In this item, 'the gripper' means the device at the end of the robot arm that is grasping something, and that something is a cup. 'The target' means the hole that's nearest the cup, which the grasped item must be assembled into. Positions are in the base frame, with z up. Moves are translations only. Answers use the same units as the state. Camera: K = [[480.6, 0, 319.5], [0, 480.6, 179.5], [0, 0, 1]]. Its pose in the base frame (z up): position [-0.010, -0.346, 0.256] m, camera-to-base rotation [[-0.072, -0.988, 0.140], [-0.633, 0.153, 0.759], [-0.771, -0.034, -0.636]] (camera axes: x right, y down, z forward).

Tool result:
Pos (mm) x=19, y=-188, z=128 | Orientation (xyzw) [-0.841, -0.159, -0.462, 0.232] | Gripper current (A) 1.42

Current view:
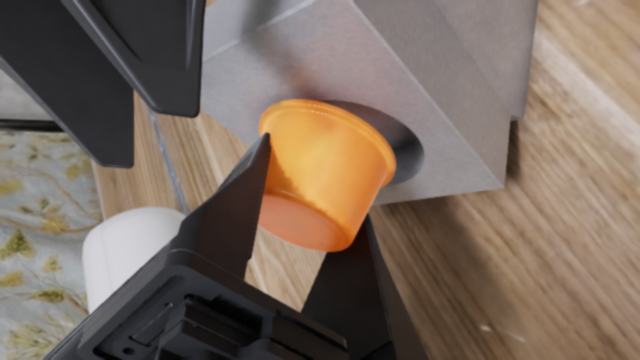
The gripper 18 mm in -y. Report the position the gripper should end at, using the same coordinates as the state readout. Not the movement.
x=19, y=-206, z=128
